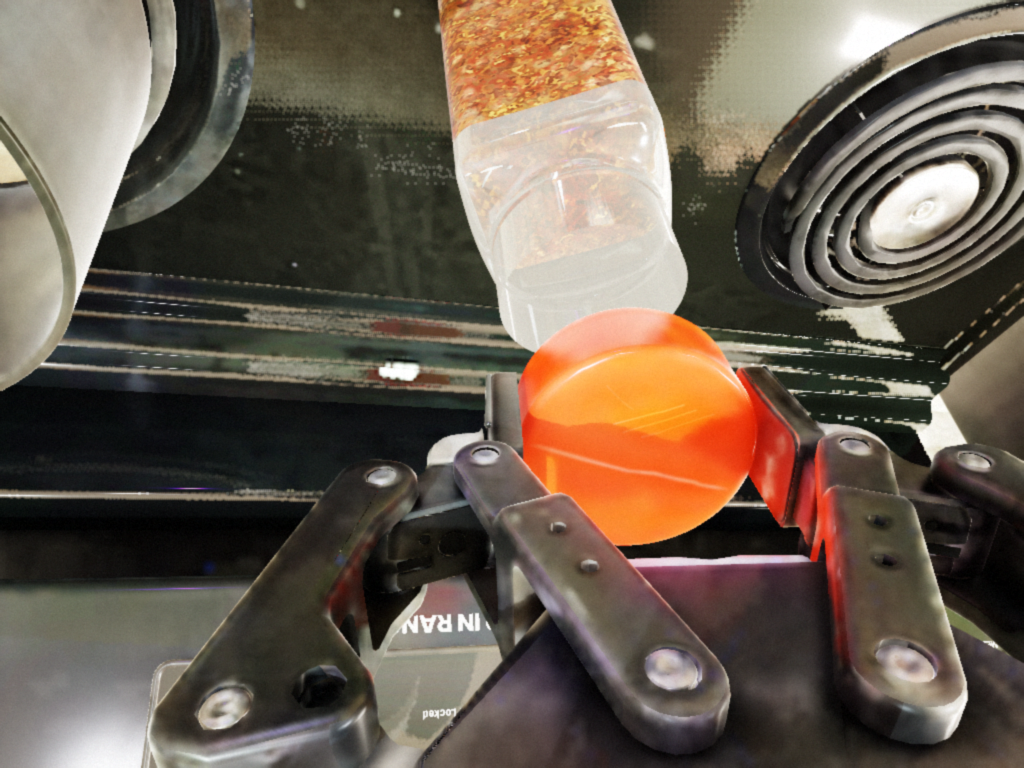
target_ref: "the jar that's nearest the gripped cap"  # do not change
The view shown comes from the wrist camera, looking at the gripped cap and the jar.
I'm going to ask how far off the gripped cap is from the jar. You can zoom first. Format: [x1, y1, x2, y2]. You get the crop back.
[390, 160, 780, 550]
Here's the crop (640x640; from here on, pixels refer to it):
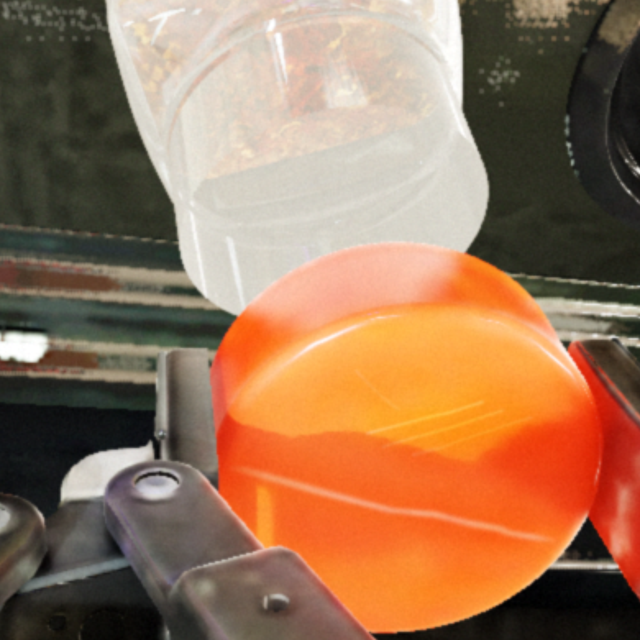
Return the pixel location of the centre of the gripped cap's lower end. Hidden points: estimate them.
x=381, y=405
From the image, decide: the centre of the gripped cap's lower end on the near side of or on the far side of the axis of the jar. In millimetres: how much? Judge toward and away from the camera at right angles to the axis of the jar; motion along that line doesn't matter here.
12 mm to the far side
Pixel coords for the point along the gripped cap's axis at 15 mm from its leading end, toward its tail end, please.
x=398, y=460
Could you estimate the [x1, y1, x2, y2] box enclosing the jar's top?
[180, 106, 488, 327]
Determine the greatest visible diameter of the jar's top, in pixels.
317
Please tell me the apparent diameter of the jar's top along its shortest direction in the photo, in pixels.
211
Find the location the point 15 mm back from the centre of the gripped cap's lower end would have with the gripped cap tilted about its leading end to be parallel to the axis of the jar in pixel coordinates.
x=402, y=488
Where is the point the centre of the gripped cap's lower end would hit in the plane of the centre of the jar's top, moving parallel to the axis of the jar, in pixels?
x=347, y=274
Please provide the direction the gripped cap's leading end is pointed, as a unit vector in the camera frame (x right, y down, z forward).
[-0.03, -0.49, 0.87]
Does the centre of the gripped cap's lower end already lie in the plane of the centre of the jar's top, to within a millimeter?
No
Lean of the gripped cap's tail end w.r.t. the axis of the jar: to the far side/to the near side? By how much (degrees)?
24 deg to the near side
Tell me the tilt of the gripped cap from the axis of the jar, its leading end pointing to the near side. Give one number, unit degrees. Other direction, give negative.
-24
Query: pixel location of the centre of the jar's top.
x=333, y=229
